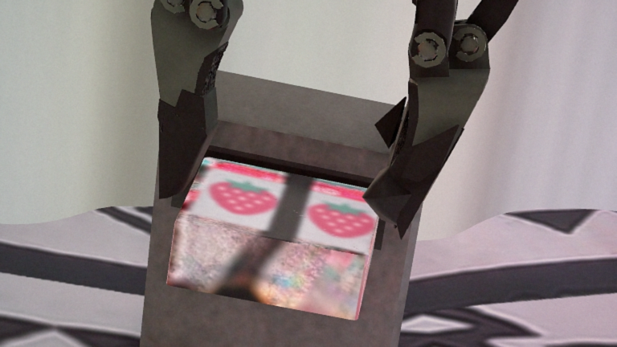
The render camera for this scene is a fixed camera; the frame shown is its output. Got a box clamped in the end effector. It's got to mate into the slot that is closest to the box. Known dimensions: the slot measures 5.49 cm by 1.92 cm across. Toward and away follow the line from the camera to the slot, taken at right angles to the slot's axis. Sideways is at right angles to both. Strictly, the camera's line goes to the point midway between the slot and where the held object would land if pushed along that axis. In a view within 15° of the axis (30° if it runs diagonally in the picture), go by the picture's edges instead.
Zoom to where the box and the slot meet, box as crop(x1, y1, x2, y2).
crop(90, 7, 430, 347)
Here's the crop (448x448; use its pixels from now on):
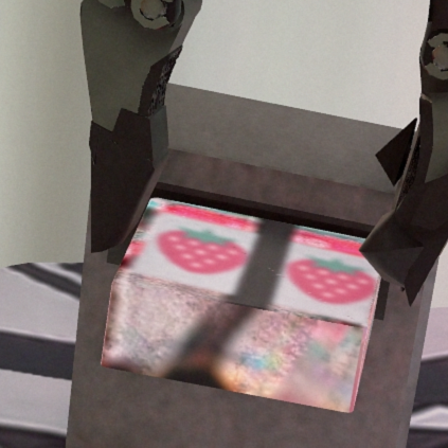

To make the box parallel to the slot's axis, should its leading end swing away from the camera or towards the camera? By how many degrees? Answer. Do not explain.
Towards, 8 degrees

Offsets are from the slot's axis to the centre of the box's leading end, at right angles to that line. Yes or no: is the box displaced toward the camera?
Yes
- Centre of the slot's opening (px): (249, 246)
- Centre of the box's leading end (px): (262, 257)
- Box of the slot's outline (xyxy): [127, 184, 376, 309]
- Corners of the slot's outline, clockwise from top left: (135, 184), (376, 233), (363, 309), (127, 260)
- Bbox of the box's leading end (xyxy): [140, 195, 387, 318]
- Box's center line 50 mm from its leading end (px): (219, 329)
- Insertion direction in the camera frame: [0.20, -0.40, 0.89]
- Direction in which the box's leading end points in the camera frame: [0.16, -0.27, 0.95]
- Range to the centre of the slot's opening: 49.0 cm
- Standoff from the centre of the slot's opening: 6.7 mm
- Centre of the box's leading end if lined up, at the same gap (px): (243, 259)
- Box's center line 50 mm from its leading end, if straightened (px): (210, 361)
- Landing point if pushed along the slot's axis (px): (269, 244)
